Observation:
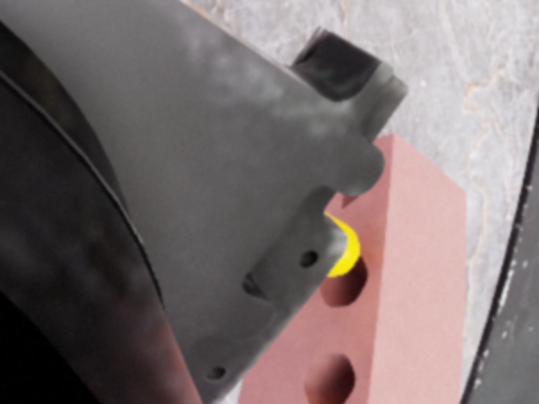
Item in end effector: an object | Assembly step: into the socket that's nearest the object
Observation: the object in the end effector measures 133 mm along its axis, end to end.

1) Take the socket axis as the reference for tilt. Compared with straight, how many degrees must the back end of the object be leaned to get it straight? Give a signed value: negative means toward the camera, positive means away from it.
-14°
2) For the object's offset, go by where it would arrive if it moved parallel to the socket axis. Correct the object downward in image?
Yes
